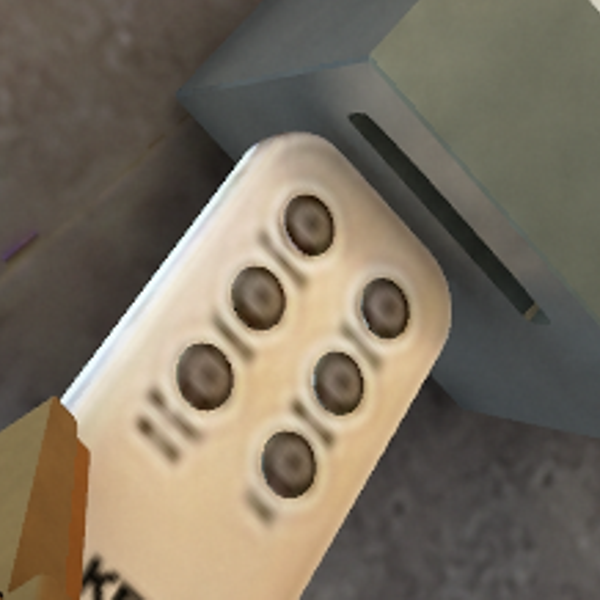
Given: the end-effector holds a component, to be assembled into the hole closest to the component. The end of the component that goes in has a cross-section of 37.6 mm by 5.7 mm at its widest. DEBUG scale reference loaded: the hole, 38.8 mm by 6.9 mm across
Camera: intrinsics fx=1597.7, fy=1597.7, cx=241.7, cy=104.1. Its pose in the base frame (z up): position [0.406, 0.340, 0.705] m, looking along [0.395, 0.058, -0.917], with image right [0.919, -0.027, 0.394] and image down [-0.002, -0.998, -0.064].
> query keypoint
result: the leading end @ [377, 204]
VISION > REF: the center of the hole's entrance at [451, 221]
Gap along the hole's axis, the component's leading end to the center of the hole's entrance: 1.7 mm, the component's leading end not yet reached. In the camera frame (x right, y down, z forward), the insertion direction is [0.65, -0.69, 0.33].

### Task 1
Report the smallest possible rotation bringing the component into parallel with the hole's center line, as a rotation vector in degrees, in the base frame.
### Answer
[12, -12, 0]

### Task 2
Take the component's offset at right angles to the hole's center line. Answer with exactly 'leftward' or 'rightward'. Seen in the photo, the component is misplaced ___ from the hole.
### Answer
leftward

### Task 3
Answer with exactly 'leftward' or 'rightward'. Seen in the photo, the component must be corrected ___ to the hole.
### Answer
rightward

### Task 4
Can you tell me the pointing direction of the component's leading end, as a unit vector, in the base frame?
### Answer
[0.69, 0.66, -0.30]

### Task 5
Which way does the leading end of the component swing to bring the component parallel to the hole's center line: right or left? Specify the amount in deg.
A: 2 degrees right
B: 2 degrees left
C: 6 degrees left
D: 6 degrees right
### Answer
D

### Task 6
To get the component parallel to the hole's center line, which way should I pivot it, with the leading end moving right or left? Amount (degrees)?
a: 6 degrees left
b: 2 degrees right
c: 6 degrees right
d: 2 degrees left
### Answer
c

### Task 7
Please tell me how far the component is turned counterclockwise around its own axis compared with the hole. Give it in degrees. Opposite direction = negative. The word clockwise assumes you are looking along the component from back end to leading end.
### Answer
0

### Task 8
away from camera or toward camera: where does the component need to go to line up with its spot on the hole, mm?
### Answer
toward camera, 8.9 mm

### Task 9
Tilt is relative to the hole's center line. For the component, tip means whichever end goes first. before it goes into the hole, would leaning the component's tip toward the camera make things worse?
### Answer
no
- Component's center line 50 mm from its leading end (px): [183, 496]
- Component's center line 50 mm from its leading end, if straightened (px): [128, 490]
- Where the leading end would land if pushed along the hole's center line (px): [385, 195]
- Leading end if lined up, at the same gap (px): [443, 230]
